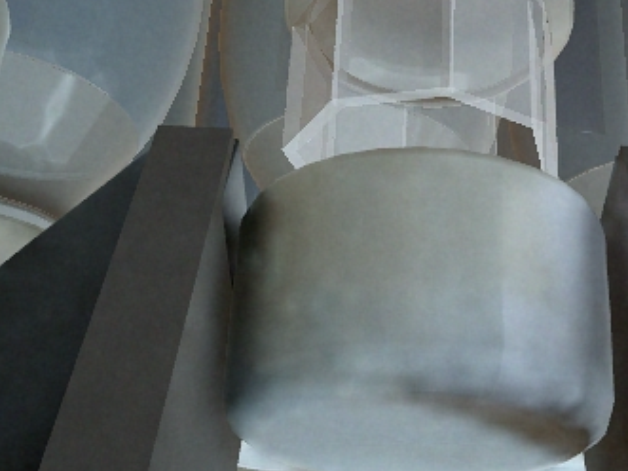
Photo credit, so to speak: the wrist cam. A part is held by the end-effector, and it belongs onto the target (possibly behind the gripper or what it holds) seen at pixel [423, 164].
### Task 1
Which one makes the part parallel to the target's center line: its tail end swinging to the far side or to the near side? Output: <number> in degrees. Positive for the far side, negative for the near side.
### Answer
3
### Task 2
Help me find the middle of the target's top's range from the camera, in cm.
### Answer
9.0 cm
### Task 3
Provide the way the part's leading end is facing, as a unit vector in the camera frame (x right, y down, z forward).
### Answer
[0.01, -0.90, 0.44]
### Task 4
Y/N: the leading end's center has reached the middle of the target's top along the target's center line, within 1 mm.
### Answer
no
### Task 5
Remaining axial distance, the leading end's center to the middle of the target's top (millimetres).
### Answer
9.7 mm
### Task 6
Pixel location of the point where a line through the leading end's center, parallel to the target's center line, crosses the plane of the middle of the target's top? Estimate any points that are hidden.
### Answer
(424, 150)
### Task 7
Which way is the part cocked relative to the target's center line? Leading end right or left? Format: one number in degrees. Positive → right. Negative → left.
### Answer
0
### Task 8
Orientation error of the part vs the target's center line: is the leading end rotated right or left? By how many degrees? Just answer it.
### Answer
0°
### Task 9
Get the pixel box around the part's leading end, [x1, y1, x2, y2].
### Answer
[240, 144, 604, 314]
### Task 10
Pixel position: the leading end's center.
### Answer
(422, 243)
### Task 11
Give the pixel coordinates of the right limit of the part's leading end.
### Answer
(602, 248)
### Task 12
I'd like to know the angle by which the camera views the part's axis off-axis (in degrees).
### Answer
63°
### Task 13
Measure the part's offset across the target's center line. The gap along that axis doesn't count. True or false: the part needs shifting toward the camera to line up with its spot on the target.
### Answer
False
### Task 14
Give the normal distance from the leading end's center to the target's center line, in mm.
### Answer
2.8 mm
